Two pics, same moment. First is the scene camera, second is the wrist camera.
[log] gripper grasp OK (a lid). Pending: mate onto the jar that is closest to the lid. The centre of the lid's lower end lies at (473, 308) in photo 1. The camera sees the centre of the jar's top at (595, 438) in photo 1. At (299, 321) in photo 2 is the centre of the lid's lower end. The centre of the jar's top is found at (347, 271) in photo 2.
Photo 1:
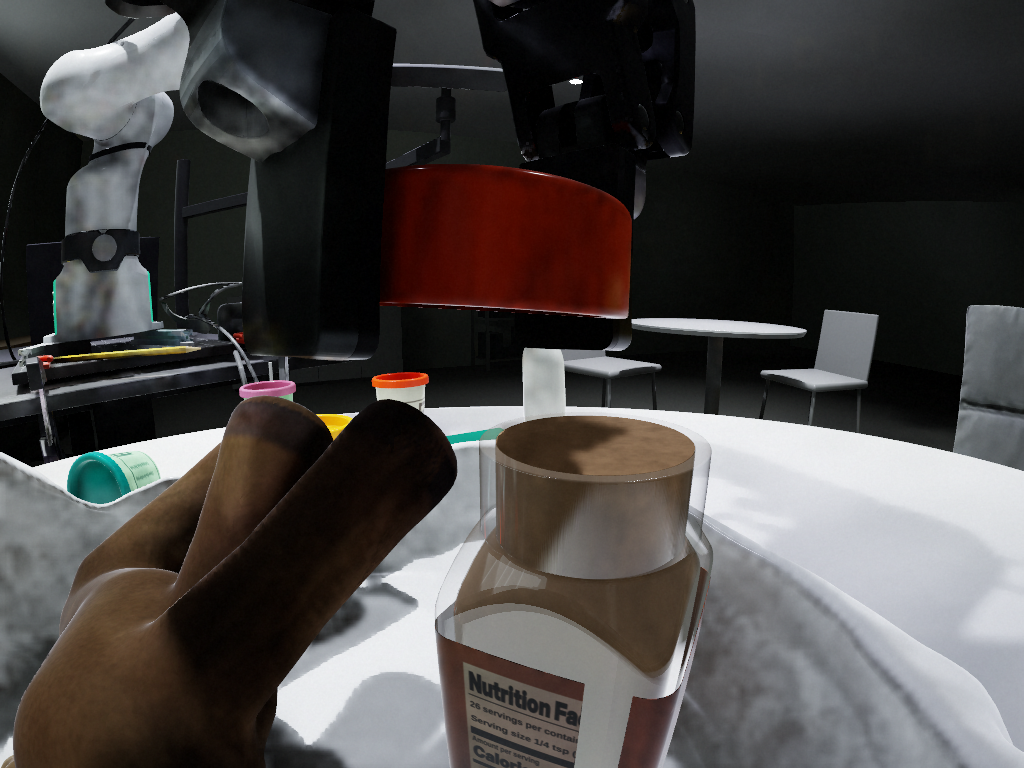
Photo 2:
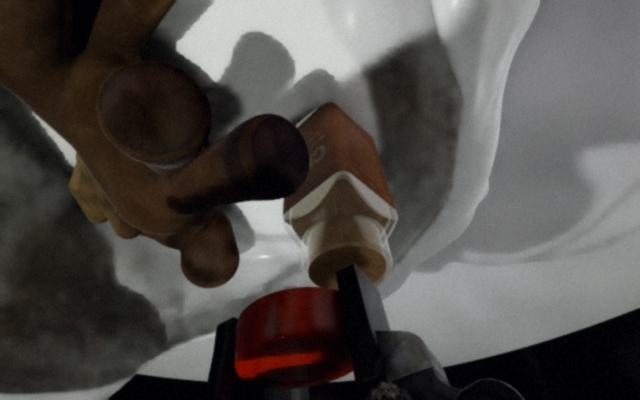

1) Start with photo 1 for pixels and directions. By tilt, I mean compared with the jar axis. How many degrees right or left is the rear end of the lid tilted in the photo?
4° right.
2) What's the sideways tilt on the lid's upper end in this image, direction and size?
Right, 4°
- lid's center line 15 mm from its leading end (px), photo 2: (302, 364)
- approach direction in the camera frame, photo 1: [0.00, 0.98, 0.18]
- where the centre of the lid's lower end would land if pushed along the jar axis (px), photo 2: (299, 271)
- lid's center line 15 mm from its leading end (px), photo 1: (480, 206)
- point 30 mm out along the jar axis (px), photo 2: (356, 345)
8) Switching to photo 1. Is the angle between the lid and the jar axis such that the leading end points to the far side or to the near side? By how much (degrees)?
near side, 3°
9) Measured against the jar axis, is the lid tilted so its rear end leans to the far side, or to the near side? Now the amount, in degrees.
far side, 3°
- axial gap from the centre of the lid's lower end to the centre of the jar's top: 21.0 mm
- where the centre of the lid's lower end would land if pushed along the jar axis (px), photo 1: (475, 449)
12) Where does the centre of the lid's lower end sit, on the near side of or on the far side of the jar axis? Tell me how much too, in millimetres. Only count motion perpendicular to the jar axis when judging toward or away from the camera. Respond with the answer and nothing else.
near side, 6.3 mm
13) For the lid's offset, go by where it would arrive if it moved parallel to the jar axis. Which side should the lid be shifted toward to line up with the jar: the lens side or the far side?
the far side
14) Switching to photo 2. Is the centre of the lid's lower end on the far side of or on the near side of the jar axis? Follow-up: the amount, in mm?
near side, 1.7 mm
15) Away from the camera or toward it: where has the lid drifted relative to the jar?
Toward it
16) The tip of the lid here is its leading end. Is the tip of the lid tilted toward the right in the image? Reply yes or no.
no
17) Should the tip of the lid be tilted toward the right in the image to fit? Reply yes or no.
yes
